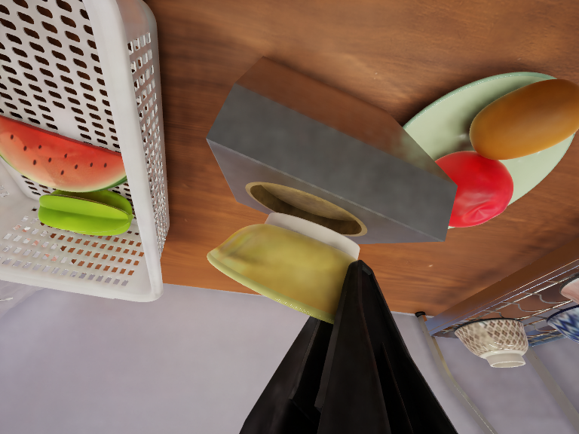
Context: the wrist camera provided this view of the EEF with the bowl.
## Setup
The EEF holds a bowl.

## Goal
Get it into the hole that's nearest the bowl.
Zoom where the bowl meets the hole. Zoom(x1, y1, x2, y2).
zoom(170, 90, 420, 340)
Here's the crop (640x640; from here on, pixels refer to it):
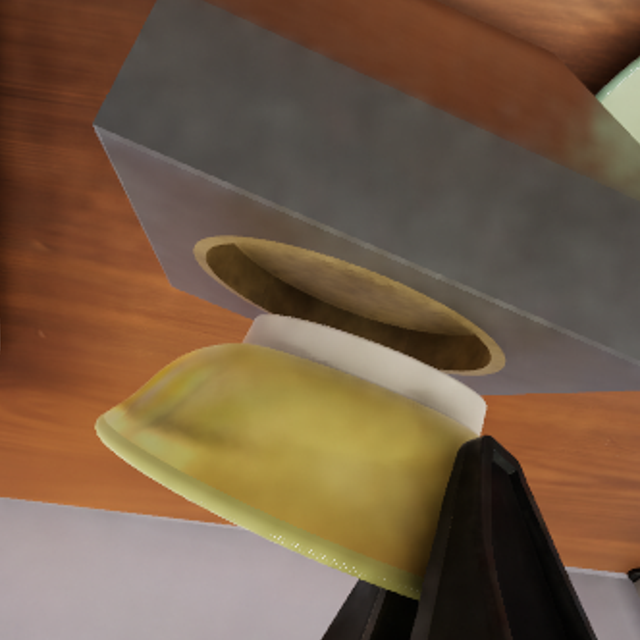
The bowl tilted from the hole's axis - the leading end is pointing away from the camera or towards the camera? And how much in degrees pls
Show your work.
If it were straight, the bowl would be seen about 81° from end-on
It's seen about 81° from end-on
Its tail end leans 81 - 81 = 0°
So: 0°
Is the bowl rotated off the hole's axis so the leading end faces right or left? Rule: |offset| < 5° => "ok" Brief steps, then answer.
Leading end at (366, 363)
30 mm back along its center line: (328, 464)
If it were straight, that would be at (329, 464)
The difference has a component of 1.1 px left
At about 3.67 px/mm, that's 1.1 / 3.67 = 0.3 mm
Its tail end leans asin(0.3 / 30) = 1° that way, so its leading end points right
So: ok
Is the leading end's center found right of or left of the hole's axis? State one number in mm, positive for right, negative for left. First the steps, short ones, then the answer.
Leading end at (366, 363), hole at (342, 315)
Gap along the axis ≈ 12.2 mm
Pushed straight in, it lands at (380, 324)
Its miss has a component of 39.0 px right
Scale that way ≈ 3.39 px/mm
Offset = 39.0 / 3.39 = 11.5 mm
So: 11.5
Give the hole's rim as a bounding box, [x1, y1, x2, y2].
[205, 244, 491, 370]
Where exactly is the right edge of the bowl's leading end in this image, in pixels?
(481, 408)
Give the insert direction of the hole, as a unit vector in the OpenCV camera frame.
[0.36, -0.91, 0.19]
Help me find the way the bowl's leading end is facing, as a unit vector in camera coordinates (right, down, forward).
[0.37, -0.91, 0.18]
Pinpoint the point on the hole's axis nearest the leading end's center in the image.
(328, 352)
